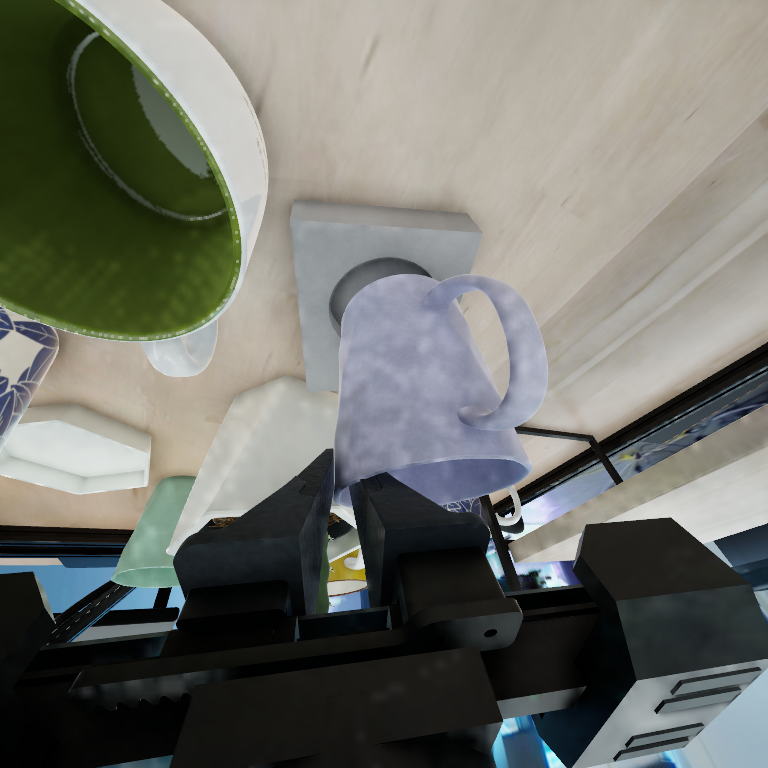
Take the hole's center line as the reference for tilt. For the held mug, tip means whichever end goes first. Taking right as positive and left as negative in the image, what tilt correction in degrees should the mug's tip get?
-3°
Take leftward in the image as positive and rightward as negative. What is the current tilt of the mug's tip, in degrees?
-3°
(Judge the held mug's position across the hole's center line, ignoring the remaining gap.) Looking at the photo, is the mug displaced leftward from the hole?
No
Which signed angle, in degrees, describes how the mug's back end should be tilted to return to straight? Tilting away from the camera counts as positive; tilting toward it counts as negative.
-10°
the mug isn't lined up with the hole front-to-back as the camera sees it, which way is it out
forward, toward the camera
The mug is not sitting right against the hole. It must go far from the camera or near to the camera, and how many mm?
Far from the camera, by 3 mm.
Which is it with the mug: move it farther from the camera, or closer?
Move it farther from the camera, 3 mm.
